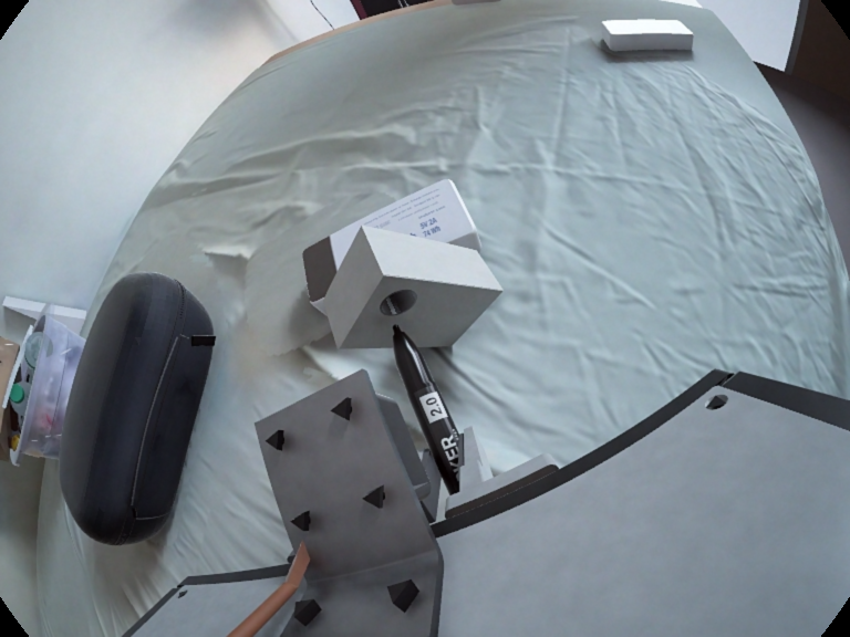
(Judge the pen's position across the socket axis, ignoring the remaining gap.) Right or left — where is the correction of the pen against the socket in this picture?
Right

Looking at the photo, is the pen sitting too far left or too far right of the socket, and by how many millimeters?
Too far left, 6.3 mm

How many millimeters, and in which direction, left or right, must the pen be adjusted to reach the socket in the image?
6.3 mm, right

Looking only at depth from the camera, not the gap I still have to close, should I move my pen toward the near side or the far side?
Toward the near side.

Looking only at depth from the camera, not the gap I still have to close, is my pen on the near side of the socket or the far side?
It's on the far side.

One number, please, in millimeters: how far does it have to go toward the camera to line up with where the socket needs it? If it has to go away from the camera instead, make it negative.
+11.7 mm

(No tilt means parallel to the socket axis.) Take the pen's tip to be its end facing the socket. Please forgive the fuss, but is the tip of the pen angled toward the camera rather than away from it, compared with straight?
Yes
